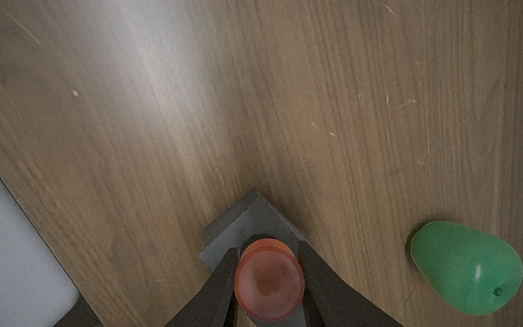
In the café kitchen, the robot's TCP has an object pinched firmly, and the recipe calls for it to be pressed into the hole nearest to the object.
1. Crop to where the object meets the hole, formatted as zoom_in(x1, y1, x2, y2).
zoom_in(210, 207, 330, 327)
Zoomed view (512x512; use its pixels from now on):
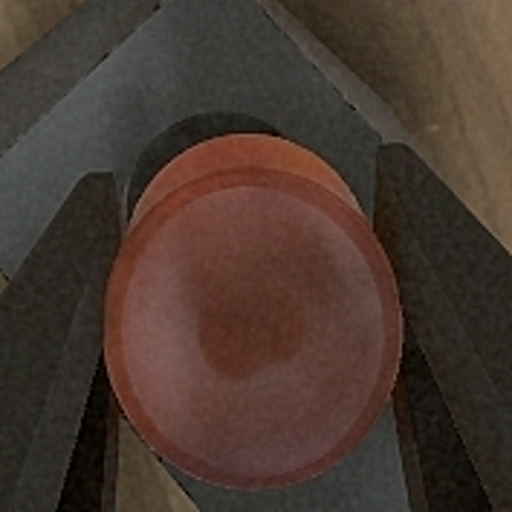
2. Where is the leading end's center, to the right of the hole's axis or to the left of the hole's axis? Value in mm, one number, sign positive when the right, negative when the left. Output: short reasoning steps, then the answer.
Leading end at x=247, y=262, hole at x=221, y=216
Gap along the axis ≈ 34.2 mm
Pushed straight in, it lands at x=240, y=214
Its miss has a component of 18.8 px to the right
Scale that way ≈ 7.14 px/mm
Offset = 18.8 / 7.14 = 2.6 mm
Answer: 2.6
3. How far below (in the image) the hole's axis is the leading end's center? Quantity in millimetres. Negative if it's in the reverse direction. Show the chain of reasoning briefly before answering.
Leading end at x=247, y=262, hole at x=221, y=216
Gap along the axis ≈ 34.2 mm
Pushed straight in, it lands at x=240, y=214
Its miss has a component of 2.2 px toward the top of the picture
Scale that way ≈ 7.56 px/mm
Offset = 2.2 / 7.56 = 0.3 mm
Answer: -0.3
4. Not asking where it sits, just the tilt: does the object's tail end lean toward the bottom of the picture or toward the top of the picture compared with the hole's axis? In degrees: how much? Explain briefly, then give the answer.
Leading end at x=247, y=262
20 mm back along its center line: x=251, y=311
If it were straight, that would be at x=254, y=305
The difference has a component of 6.2 px toward the bottom of the picture
At about 11.74 px/mm, that's 6.2 / 11.74 = 0.5 mm
Its tail end leans asin(0.5 / 20) = 1° that way, so its leading end points toward the top of the picture
Answer: Down, 1°
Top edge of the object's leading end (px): x=247, y=133
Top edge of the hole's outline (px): x=221, y=111
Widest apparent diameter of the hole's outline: 214 px
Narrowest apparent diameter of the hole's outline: 201 px
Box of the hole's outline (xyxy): [120, 111, 322, 326]
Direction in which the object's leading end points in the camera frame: [0.01, 0.18, 0.98]
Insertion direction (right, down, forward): [0.00, 0.20, 0.98]
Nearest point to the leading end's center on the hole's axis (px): x=223, y=265
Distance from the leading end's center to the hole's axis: 2.7 mm
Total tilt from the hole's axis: 2°
